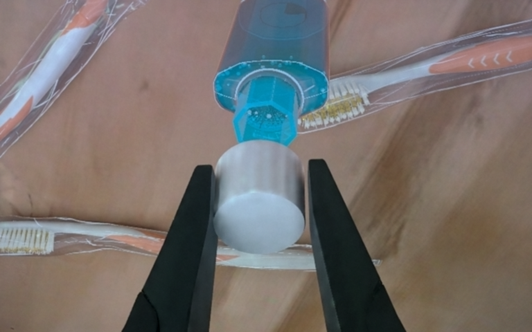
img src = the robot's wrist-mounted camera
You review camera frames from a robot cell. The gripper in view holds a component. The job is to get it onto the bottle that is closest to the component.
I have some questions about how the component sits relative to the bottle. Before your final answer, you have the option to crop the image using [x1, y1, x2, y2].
[130, 90, 330, 290]
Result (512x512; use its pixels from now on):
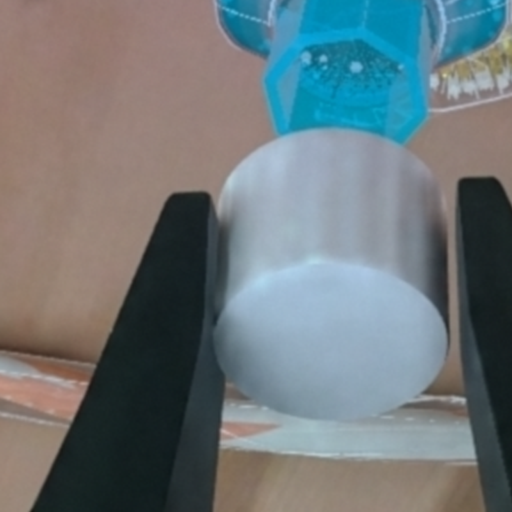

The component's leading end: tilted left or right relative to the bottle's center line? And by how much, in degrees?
Left, 5°

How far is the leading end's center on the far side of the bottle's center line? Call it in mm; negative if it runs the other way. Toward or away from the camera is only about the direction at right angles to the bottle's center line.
4.6

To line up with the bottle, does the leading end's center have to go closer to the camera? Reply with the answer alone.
Yes

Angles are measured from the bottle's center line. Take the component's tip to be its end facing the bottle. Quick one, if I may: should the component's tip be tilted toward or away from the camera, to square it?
Away
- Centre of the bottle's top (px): (345, 98)
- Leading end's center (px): (332, 214)
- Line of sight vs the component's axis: 43°
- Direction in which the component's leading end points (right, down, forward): [0.00, -0.67, 0.74]
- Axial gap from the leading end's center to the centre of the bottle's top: 14.7 mm
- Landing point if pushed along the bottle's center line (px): (345, 134)
